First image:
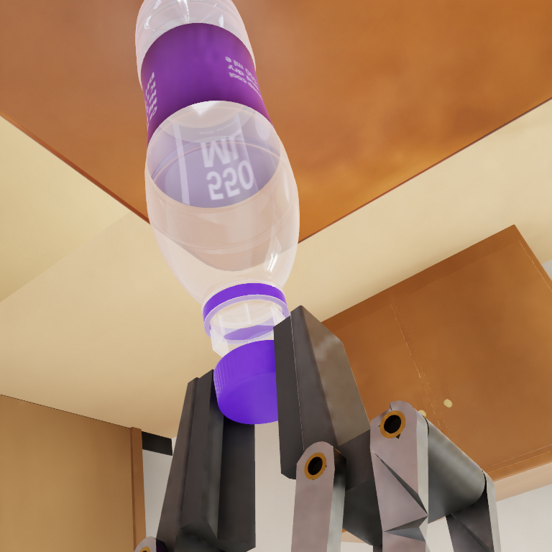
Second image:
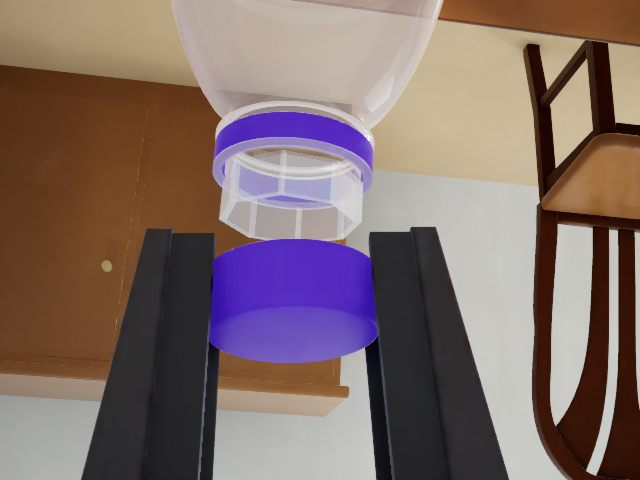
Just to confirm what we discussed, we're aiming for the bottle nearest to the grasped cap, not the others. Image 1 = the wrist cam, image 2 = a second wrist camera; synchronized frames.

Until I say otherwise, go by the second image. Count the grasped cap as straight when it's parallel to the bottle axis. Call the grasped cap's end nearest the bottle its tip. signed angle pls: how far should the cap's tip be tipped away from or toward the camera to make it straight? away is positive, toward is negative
-7.7°
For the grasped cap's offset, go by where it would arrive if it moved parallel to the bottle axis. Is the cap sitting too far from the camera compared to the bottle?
Yes
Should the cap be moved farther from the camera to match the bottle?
No
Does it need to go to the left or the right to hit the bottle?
left
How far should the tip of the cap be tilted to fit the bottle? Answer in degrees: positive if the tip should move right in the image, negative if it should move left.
+4.2°
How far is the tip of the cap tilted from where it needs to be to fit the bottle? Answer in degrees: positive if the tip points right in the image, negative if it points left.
-4.2°
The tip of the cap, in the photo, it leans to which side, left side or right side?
left
